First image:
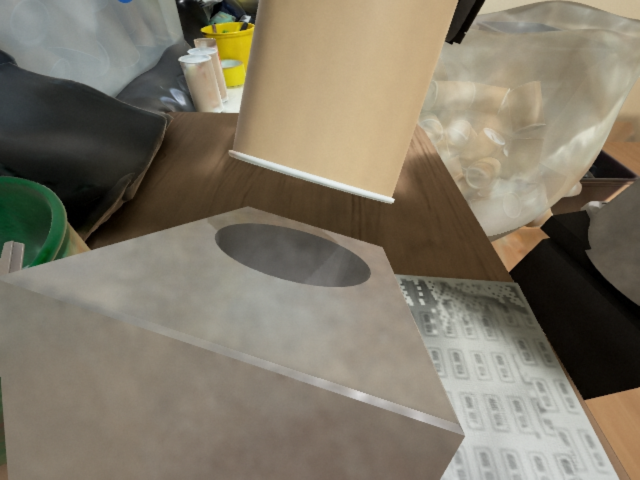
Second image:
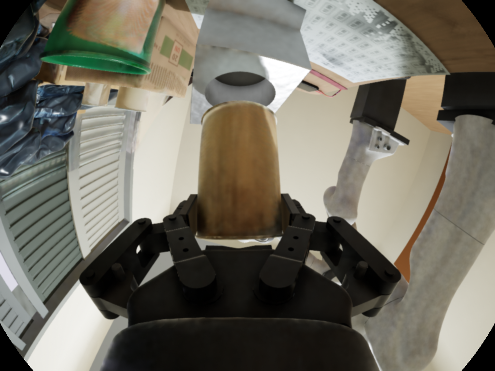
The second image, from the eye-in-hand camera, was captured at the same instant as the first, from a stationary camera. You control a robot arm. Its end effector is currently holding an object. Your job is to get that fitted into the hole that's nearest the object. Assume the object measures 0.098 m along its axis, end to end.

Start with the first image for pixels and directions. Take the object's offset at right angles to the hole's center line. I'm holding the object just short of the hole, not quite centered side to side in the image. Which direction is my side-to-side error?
Leftward.
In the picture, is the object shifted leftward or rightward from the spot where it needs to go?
It's shifted leftward.
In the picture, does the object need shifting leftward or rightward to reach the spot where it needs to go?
It needs shifting rightward.
